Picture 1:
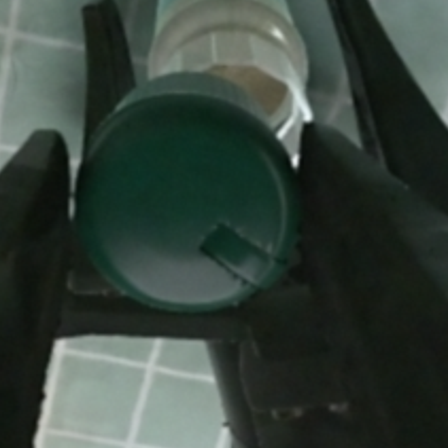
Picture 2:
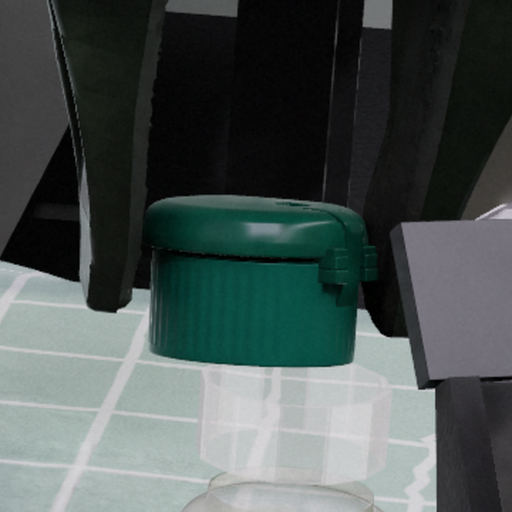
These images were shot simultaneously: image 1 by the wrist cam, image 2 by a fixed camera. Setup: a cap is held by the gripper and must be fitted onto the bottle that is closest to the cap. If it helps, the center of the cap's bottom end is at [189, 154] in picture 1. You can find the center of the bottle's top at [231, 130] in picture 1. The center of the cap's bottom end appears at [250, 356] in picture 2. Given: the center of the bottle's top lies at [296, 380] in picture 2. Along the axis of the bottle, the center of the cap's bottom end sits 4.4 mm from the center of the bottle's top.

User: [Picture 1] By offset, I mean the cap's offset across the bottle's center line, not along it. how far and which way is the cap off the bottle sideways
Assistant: 8.2 mm left
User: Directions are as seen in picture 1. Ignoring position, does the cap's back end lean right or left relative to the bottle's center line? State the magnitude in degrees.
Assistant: 1° right
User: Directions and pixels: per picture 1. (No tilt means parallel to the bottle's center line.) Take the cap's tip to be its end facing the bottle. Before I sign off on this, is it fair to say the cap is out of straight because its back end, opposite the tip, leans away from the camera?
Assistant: No
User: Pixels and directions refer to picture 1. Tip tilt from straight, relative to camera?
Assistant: 10° away from the camera.
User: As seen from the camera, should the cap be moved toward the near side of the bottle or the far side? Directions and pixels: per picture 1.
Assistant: near
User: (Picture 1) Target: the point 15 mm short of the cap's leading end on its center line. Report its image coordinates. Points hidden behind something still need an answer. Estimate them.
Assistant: [189, 189]
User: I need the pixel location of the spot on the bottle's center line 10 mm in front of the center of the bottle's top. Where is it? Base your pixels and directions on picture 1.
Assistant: [233, 159]
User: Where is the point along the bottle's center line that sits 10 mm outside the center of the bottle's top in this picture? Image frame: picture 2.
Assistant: [300, 320]
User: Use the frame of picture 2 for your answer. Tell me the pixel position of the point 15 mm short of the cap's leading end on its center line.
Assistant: [255, 264]
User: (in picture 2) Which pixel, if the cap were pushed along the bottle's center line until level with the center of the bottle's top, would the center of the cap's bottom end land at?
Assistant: [248, 383]
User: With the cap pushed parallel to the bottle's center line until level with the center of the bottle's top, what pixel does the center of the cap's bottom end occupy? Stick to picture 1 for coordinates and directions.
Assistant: [189, 141]
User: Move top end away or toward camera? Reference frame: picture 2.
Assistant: toward
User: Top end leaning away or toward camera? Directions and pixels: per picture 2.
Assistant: away
